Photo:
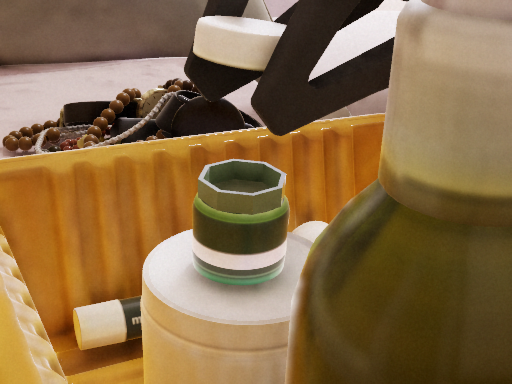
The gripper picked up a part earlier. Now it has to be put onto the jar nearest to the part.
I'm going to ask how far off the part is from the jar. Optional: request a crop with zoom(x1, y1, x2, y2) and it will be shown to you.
zoom(150, 0, 410, 260)
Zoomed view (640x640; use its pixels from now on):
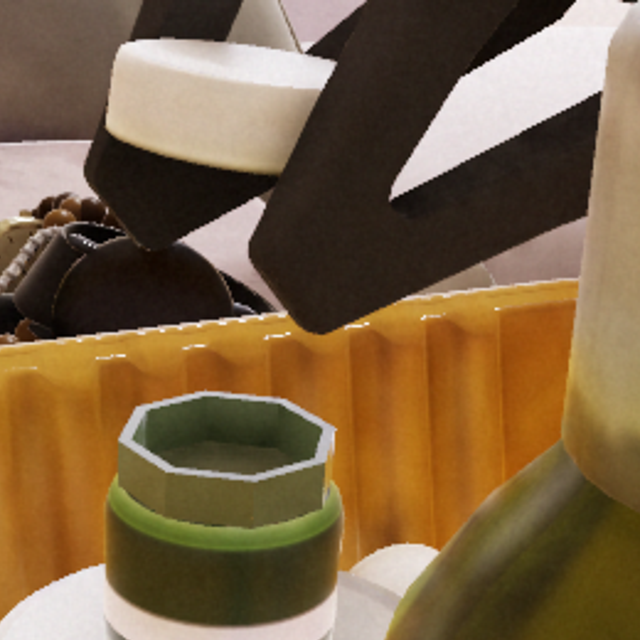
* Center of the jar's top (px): [228, 432]
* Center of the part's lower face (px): [245, 147]
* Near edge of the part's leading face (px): [245, 177]
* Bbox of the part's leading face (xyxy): [105, 116, 384, 182]
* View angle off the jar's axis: 66°
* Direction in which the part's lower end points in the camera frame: [-0.13, 0.93, 0.36]
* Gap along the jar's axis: 34 mm
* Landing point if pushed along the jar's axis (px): [235, 422]
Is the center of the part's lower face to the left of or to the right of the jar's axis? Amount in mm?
1 mm right
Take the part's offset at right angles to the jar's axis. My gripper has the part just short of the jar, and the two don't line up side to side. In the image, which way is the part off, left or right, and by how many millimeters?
Right, 1 mm
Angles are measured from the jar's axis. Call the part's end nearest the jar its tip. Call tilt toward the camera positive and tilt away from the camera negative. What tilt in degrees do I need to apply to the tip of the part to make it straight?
-4°
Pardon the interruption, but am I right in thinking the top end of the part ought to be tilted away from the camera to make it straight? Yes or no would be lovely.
No
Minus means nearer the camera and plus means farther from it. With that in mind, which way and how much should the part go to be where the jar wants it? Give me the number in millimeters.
-3 mm
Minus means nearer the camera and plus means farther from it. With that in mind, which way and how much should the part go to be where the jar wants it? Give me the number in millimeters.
-3 mm
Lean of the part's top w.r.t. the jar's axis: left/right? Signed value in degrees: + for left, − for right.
-5
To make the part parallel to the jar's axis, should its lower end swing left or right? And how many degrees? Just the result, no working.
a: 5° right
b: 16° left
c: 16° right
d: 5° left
a
